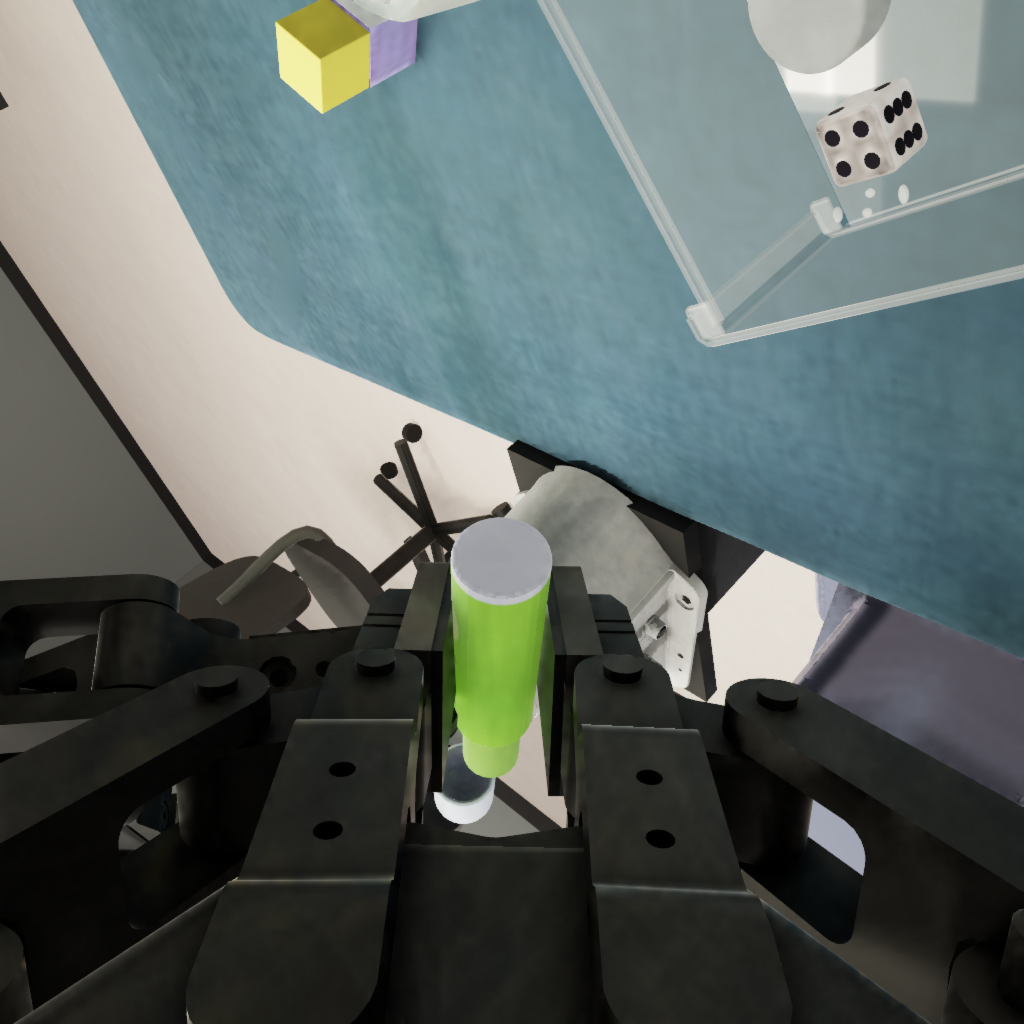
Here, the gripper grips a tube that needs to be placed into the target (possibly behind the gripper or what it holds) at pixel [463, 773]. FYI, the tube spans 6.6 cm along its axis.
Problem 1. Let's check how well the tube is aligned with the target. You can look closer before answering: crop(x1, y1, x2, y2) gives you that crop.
crop(340, 580, 630, 870)
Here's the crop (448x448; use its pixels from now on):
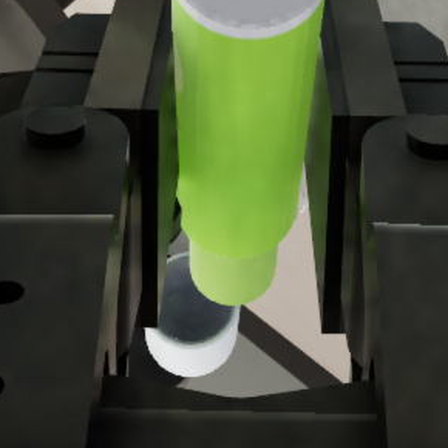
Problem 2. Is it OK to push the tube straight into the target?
No. Swing the tube's back end 8° down in the image, pivoting on its leading end. Move the tube 5.4 mm left and 3.8 mm up in the image. Then guide it straight in.
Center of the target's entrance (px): (191, 299)
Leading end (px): (232, 264)
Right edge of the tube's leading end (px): (276, 265)
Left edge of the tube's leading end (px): (189, 264)
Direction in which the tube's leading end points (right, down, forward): [-0.04, 0.63, 0.78]
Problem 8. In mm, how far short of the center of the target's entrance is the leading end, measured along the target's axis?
Hard to tell when looking along the axis: roughly 17 to 40 mm. A side view would settle it.
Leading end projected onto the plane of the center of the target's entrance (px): (227, 325)
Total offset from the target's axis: 6.6 mm
